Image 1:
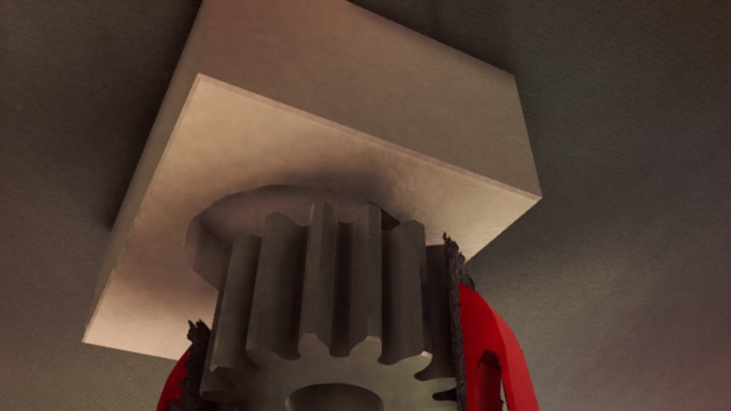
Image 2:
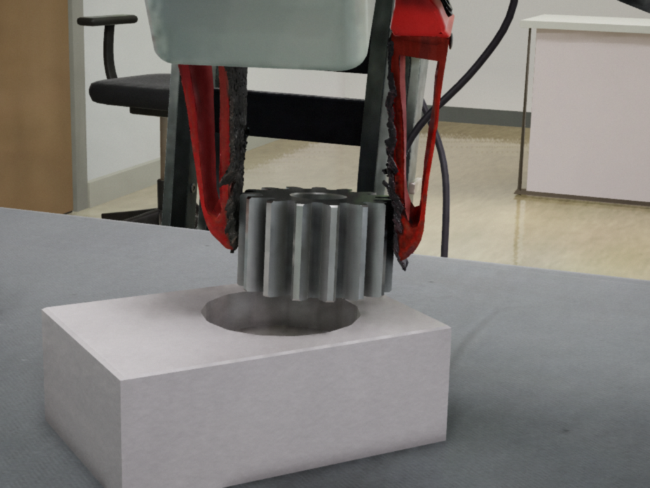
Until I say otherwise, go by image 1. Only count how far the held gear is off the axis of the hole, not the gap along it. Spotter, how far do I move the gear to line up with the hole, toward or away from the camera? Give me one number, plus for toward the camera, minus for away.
-4.4 mm
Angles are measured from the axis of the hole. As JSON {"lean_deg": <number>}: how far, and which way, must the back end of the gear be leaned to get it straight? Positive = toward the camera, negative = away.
{"lean_deg": -5}
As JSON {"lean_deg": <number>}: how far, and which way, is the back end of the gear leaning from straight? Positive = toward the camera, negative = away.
{"lean_deg": 5}
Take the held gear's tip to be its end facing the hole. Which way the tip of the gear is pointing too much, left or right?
It points too much to the right.
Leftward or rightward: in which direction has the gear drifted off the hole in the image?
Rightward
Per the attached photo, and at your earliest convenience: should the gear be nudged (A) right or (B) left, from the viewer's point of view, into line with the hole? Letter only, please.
B
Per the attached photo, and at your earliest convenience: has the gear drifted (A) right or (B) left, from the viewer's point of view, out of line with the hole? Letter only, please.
A
